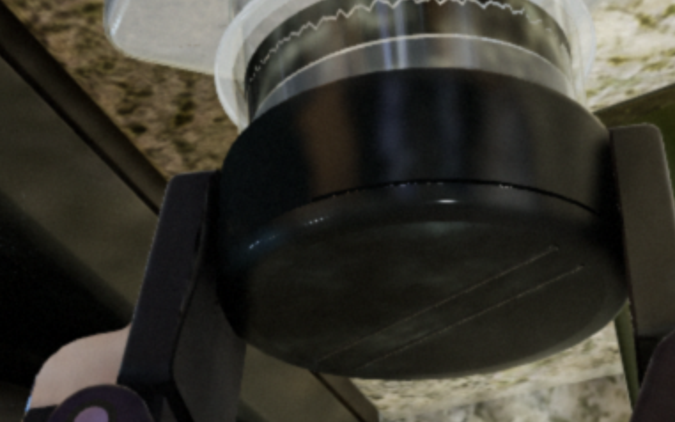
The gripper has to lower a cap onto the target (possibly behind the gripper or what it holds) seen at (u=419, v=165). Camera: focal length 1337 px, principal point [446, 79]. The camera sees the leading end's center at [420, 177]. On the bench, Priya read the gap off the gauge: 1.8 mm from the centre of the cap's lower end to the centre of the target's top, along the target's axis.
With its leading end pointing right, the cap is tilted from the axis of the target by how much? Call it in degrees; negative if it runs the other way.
3

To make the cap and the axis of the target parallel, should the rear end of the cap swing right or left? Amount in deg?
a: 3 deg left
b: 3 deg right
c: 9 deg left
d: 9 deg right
b
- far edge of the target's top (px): [429, 245]
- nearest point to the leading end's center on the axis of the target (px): [420, 176]
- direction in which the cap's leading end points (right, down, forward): [-0.06, -0.83, 0.56]
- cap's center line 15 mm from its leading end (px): [425, 275]

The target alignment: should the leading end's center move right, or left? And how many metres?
0.0000 m
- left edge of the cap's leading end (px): [224, 191]
